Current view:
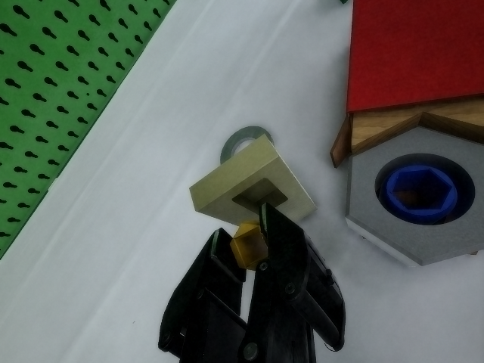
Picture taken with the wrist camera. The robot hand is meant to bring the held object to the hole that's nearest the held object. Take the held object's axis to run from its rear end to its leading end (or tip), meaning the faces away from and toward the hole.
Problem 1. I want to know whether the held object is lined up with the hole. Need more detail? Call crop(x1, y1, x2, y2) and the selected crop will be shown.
crop(140, 130, 310, 300)
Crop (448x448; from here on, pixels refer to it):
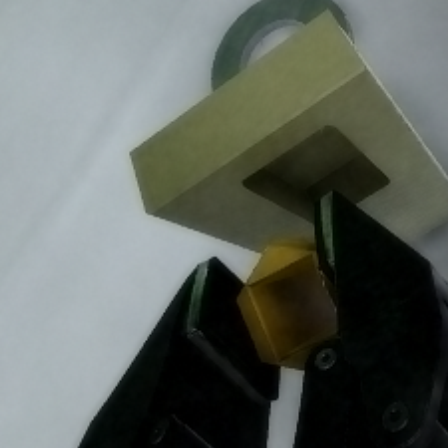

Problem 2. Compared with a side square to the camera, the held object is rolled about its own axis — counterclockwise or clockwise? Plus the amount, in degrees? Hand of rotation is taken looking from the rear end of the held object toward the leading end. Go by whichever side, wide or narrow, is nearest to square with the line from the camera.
Counterclockwise, 19 degrees

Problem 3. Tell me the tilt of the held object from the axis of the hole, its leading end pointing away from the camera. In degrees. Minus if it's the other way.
-15

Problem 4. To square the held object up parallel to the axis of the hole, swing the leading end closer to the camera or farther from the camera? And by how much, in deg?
Farther, 15 degrees

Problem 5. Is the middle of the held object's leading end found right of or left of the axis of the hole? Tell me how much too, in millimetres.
Left, 11.0 mm

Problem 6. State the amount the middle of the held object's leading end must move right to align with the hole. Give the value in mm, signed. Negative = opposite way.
11.0

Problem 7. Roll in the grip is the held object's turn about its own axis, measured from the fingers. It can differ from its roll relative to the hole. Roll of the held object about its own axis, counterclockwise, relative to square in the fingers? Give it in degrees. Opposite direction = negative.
0

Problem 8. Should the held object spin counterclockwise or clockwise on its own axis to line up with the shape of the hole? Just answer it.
Clockwise

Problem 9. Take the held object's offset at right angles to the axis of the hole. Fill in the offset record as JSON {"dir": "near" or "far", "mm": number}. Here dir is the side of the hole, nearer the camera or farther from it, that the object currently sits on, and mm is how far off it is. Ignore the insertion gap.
{"dir": "near", "mm": 4.0}

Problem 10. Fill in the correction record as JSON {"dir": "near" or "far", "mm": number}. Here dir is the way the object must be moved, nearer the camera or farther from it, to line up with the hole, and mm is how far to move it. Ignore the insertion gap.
{"dir": "far", "mm": 4.0}
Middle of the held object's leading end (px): [304, 237]
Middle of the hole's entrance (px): [323, 182]
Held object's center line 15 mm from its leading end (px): [330, 292]
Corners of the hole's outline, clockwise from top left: [237, 183], [330, 122], [392, 182], [318, 226]
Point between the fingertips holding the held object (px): [297, 268]
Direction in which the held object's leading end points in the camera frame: [-0.41, -0.86, 0.31]
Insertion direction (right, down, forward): [-0.35, -0.76, 0.54]
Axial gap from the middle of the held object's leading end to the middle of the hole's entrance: 13.5 mm
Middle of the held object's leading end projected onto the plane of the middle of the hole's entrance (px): [284, 194]
